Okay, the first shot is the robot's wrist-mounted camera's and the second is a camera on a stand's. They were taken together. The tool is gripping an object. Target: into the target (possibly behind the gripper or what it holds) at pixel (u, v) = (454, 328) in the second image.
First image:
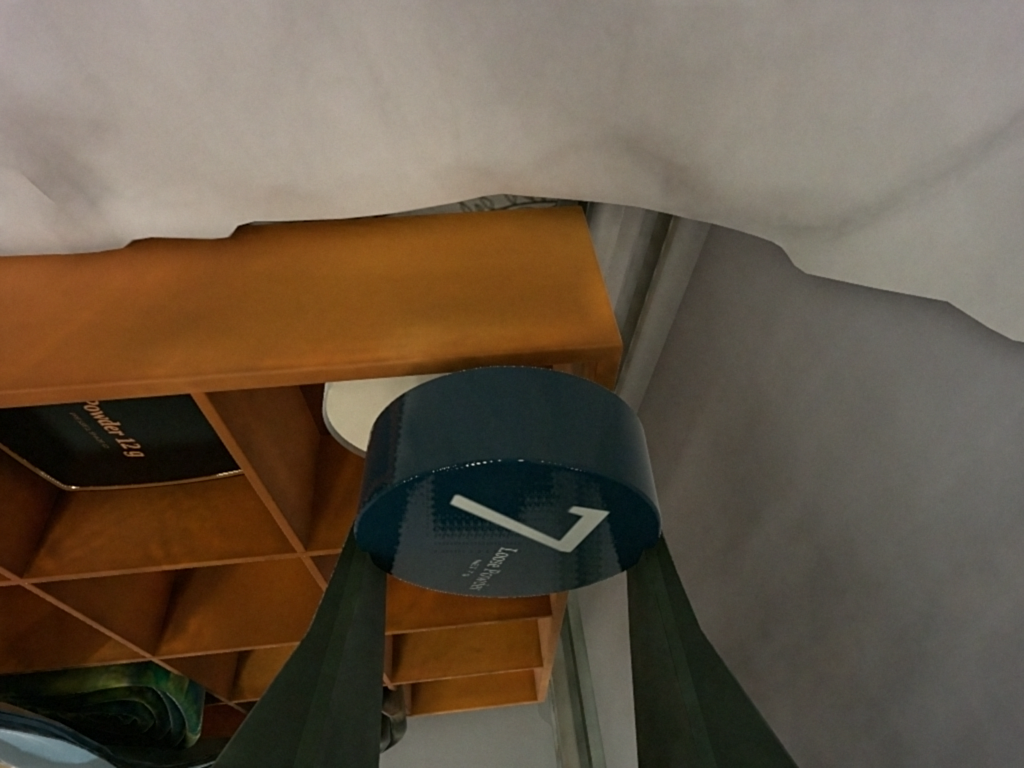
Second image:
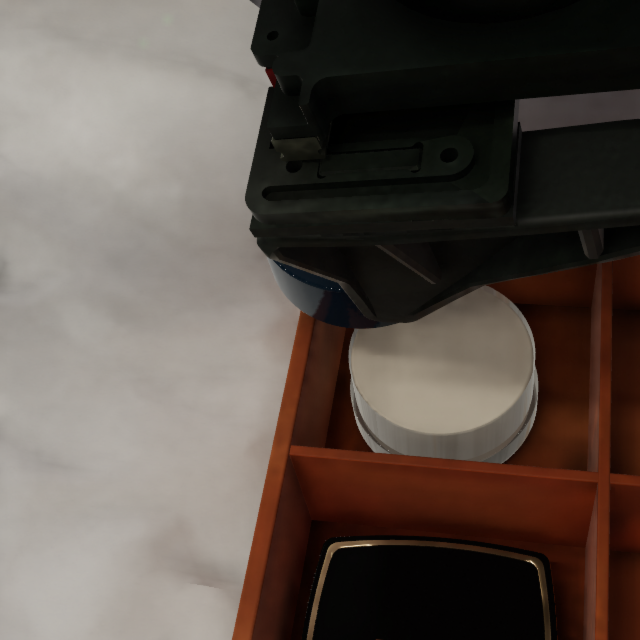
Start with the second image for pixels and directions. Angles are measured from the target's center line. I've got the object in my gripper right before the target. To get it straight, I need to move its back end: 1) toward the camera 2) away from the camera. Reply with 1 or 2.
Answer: 2

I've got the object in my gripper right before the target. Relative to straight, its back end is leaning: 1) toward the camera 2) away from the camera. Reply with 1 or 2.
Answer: 1

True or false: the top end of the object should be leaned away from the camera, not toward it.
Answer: True

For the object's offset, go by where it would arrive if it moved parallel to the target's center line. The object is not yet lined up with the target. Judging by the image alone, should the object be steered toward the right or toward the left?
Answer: Toward the right

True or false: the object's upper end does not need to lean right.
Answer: false

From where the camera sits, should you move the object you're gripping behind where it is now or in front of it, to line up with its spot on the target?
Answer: In front

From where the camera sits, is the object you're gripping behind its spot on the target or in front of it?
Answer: Behind

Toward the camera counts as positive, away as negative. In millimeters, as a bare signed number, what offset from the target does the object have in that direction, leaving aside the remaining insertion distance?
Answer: -25
